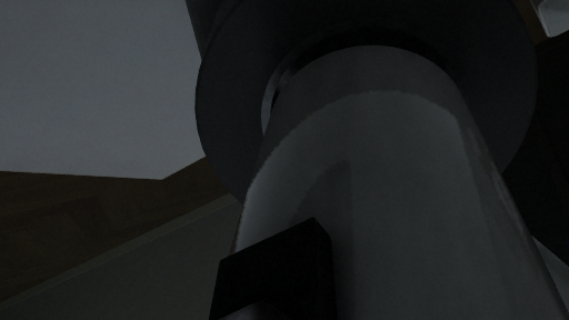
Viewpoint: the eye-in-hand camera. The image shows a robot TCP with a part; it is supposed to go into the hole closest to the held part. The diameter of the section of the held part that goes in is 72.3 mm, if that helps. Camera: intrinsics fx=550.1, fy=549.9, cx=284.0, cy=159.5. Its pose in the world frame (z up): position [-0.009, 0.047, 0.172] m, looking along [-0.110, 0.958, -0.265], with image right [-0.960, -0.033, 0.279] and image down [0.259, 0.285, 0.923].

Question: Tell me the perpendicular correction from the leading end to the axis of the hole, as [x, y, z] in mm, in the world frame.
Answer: [-1.1, 2.8, 2.7]

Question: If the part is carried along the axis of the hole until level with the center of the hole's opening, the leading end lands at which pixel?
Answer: [360, 109]

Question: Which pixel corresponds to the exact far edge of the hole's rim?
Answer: [381, 189]

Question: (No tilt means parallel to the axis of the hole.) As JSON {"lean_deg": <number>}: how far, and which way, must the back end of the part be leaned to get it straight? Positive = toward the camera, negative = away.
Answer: {"lean_deg": 2}

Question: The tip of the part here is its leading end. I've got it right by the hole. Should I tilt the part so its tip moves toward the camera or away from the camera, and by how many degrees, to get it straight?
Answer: Tip away from the camera, 2°

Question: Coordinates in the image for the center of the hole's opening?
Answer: [364, 118]

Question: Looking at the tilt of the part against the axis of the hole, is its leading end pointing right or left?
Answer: right

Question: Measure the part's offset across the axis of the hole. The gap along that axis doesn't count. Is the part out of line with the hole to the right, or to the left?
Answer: left

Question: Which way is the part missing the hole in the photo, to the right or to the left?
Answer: It's missing it to the left.

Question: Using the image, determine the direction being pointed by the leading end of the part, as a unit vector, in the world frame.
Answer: [-0.32, 0.58, -0.75]

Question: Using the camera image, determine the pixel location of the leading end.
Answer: [366, 134]

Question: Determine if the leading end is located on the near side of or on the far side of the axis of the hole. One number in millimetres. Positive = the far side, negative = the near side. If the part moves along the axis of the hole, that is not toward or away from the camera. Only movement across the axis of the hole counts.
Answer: -4

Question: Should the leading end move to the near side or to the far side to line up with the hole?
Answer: far side

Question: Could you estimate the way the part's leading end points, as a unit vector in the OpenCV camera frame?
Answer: [0.08, -0.61, 0.79]

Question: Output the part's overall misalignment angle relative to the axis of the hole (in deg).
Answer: 6 deg
